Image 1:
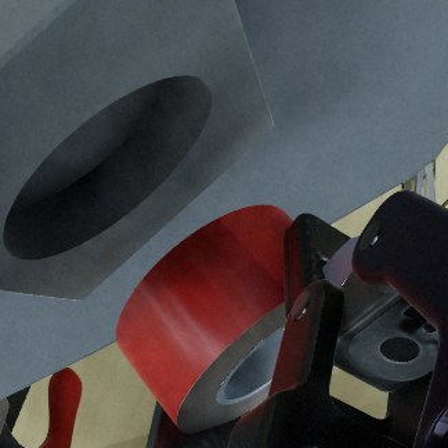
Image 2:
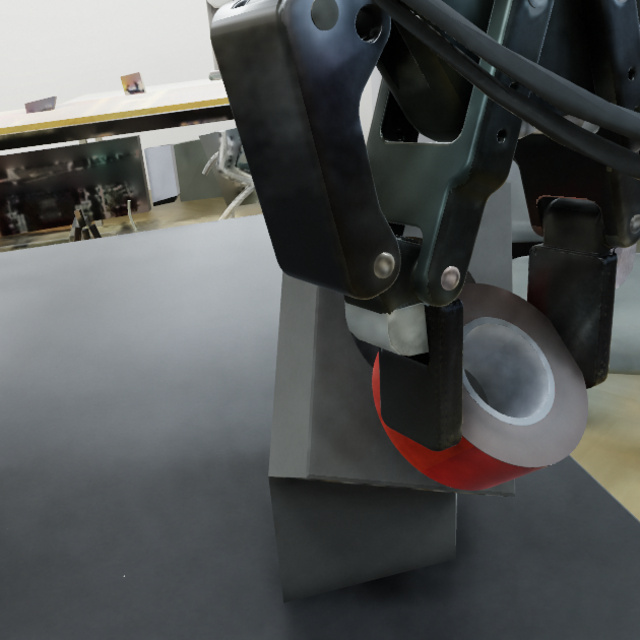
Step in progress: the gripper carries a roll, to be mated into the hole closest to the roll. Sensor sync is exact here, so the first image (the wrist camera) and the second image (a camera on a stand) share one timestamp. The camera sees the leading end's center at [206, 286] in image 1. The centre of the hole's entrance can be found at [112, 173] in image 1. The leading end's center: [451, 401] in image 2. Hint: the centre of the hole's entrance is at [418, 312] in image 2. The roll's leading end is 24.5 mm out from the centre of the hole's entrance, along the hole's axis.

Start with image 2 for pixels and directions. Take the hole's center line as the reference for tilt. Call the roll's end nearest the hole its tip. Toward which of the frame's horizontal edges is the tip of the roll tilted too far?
Toward the bottom edge

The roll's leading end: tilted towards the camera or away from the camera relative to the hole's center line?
Towards

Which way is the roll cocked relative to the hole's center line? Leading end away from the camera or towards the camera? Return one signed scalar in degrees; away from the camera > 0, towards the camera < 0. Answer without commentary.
-6

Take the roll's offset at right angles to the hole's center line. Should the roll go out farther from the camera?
Yes

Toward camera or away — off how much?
14.8 mm toward the camera.

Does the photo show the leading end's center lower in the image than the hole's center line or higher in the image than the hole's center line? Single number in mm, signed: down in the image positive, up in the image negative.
29.2

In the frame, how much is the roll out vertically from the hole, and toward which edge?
29.2 mm, toward the bottom edge
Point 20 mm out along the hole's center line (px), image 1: [174, 247]
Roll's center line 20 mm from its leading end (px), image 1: [258, 346]
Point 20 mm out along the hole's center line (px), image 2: [453, 298]
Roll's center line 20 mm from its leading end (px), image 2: [495, 375]
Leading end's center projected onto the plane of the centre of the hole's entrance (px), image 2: [406, 408]
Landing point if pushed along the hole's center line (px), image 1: [142, 211]
